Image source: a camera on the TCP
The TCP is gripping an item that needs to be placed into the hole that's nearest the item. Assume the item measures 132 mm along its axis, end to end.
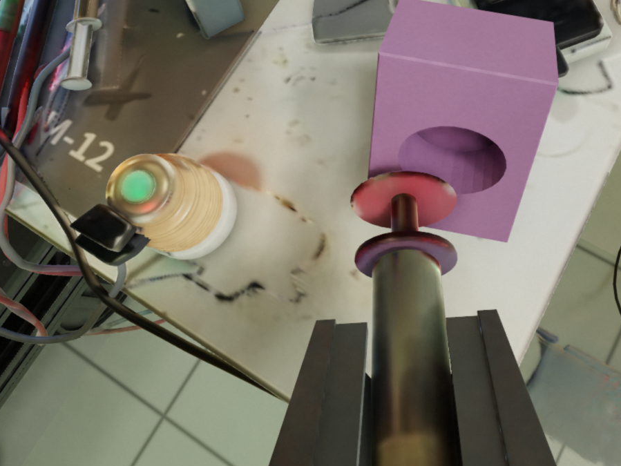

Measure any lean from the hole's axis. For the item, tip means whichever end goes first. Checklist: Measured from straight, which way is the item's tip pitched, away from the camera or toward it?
The tip is pitched 2.8° toward the camera.
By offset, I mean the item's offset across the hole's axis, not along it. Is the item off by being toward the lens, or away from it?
Away from the lens, 10.7 mm.
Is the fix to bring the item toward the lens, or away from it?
Toward the lens, 10.7 mm.
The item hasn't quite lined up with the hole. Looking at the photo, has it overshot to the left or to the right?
It has overshot to the left.
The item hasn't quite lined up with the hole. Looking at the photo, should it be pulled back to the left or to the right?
It should be pulled back to the right.
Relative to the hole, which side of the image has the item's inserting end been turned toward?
Left
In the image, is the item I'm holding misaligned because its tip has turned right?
No
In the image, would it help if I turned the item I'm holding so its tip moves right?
Yes
